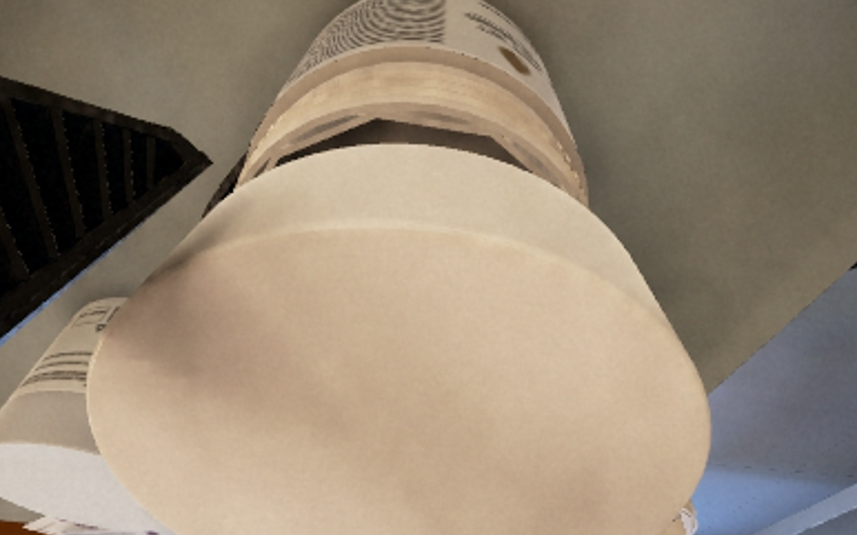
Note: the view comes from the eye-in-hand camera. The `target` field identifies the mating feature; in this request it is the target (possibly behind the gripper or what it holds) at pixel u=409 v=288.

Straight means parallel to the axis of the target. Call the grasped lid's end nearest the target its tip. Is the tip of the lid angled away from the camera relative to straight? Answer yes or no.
yes
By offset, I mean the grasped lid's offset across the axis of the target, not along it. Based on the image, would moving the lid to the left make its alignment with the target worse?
No
